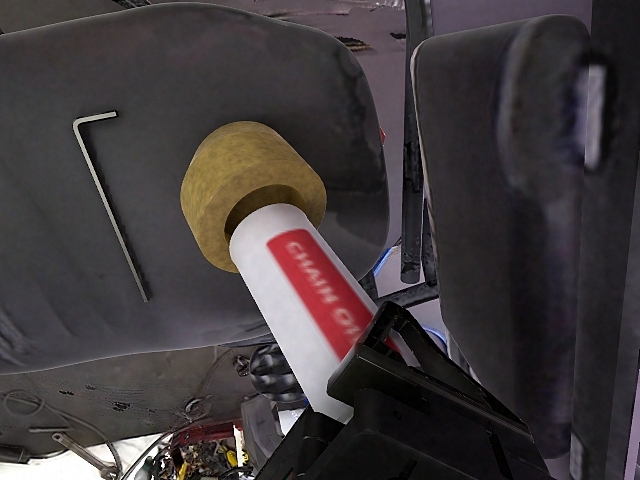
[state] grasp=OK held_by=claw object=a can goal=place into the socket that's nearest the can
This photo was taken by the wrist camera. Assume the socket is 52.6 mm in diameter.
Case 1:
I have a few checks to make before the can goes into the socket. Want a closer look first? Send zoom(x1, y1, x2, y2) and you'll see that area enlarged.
zoom(130, 110, 380, 360)
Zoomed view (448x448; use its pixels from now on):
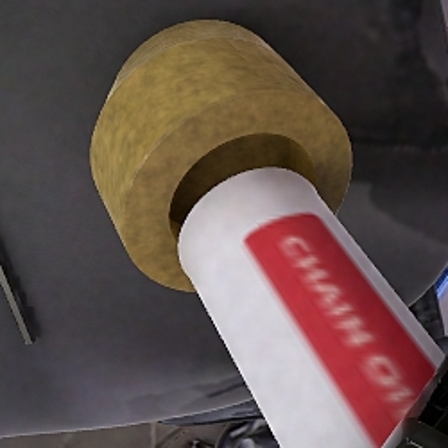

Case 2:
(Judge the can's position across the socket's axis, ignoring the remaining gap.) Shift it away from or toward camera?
Toward

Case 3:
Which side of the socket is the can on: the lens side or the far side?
the far side
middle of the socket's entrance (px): (245,201)
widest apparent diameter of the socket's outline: 159 px
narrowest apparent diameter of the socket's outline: 112 px
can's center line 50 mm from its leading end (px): (319,334)
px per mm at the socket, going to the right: 3.0
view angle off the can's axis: 48°
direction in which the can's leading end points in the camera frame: [-0.49, -0.62, 0.61]
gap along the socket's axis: 3.5 mm
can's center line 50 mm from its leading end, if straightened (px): (319,333)
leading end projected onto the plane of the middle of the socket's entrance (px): (246,223)
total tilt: 1°
